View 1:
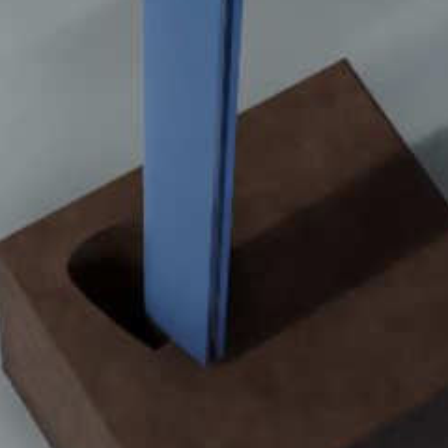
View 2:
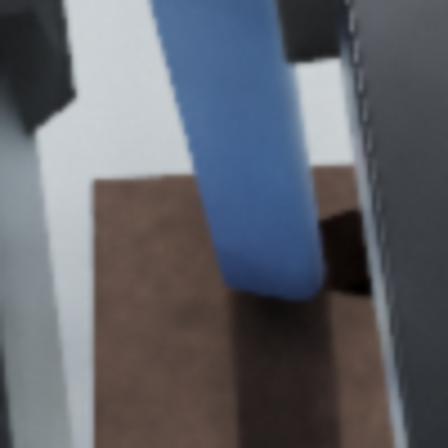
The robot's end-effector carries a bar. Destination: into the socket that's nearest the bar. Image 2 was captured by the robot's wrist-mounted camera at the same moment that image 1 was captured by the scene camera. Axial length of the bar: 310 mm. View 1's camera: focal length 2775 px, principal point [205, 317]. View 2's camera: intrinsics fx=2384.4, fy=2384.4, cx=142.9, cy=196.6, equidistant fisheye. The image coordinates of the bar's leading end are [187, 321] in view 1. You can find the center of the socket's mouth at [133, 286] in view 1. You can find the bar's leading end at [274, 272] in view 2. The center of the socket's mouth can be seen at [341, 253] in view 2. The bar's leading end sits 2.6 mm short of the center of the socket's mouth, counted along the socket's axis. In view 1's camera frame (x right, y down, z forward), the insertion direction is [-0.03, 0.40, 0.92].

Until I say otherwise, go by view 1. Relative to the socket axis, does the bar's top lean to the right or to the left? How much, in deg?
left, 1°
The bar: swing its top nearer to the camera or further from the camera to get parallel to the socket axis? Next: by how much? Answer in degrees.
nearer, 1°
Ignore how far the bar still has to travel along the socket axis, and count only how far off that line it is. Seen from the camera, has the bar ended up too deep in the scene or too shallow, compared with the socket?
Too shallow
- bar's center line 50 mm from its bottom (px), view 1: [192, 134]
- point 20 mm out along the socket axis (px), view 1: [134, 219]
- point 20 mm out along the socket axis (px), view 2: [332, 200]
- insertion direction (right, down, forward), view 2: [0.13, 0.34, 0.93]
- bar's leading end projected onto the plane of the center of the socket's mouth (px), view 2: [275, 278]
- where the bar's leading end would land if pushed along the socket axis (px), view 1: [187, 329]
